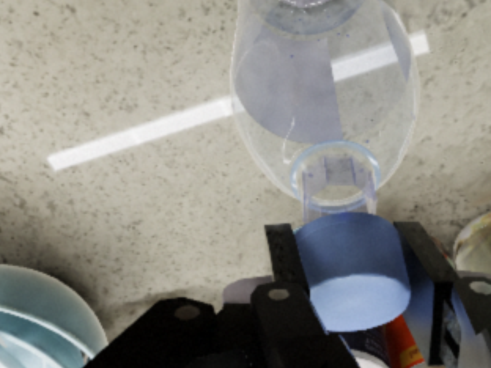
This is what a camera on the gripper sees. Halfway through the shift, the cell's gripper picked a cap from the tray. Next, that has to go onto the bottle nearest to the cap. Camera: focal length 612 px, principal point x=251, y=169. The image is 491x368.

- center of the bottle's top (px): x=339, y=210
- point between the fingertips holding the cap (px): x=339, y=254
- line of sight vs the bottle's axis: 40°
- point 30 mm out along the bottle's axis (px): x=348, y=279
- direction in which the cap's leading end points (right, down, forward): [-0.03, -0.74, 0.67]
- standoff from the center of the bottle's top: 26.8 mm
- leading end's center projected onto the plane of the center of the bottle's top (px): x=335, y=185

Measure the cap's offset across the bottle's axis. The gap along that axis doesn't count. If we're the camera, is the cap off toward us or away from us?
toward us

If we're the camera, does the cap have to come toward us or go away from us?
away from us

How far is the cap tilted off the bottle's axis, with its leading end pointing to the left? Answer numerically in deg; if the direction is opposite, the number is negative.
1

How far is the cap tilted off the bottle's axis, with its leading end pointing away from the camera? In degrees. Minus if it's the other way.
-13

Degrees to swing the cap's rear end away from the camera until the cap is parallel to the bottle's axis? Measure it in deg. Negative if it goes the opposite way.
-13
